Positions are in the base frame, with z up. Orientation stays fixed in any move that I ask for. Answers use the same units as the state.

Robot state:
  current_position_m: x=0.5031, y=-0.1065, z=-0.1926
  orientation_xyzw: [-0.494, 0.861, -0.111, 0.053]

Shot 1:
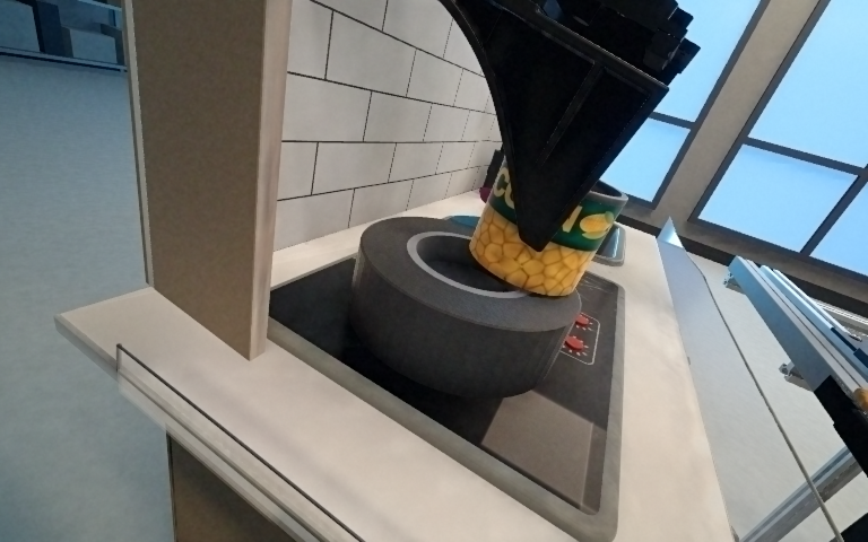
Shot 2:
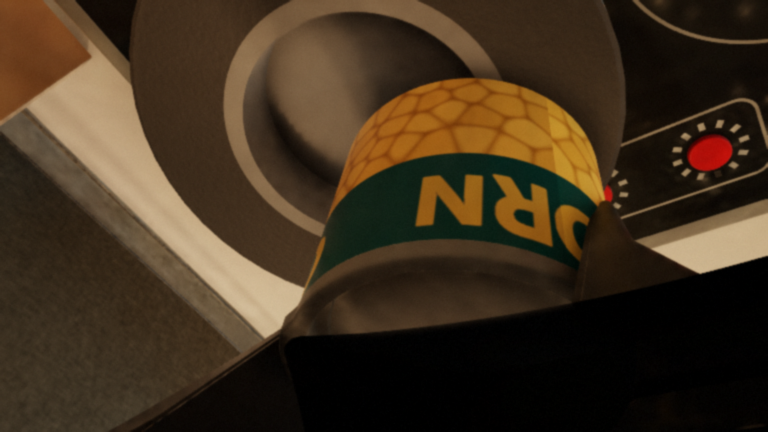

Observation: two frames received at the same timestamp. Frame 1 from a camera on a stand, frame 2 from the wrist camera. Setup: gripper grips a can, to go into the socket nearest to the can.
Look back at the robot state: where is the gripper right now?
x=0.5031, y=-0.1065, z=-0.1926
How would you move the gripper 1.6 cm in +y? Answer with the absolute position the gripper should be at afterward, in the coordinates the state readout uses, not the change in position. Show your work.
Now at x=0.5031, y=-0.1065, z=-0.1926
Move by x=0.0000, y=0.0160, z=0.0000
x: 0.5031 + 0.0000 = 0.5031
y: -0.1065 + 0.0160 = -0.0905
z: -0.1926 + 0.0000 = -0.1926
Final answer: x=0.5031, y=-0.0905, z=-0.1926
